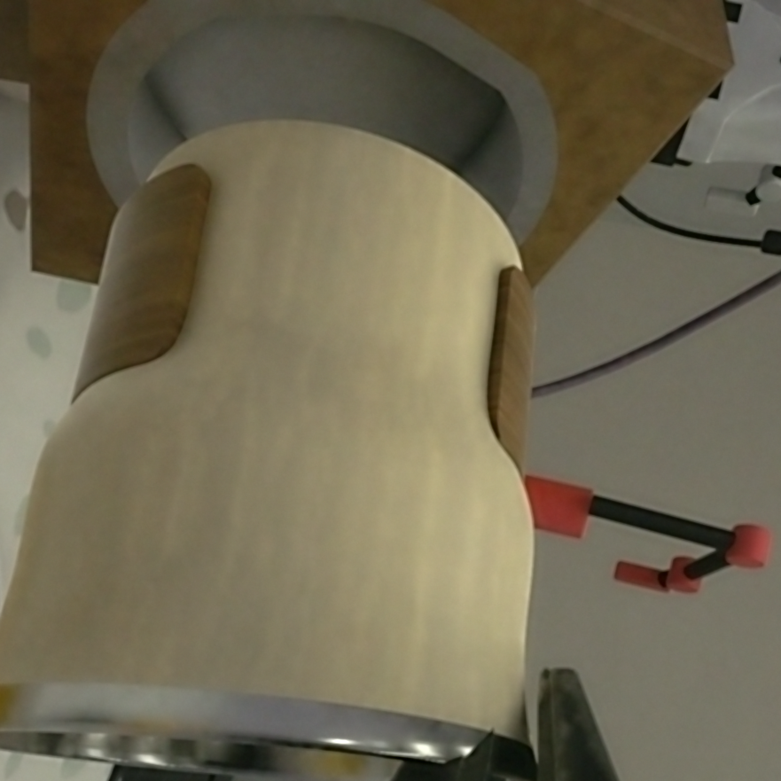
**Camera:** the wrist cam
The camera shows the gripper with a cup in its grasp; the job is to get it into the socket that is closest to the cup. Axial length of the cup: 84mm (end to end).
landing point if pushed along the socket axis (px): x=335, y=160
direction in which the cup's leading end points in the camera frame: [0.07, -0.95, 0.31]
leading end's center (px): x=337, y=268
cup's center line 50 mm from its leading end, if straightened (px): x=344, y=544
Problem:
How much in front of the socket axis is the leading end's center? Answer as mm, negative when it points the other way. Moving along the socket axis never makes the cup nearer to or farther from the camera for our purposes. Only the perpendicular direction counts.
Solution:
5.0
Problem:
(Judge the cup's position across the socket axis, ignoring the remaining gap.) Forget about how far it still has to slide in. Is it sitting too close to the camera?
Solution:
Yes
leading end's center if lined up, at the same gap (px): x=336, y=286
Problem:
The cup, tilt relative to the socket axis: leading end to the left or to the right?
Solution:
right
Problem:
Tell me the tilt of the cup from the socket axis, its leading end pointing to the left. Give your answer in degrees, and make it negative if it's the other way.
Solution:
-8
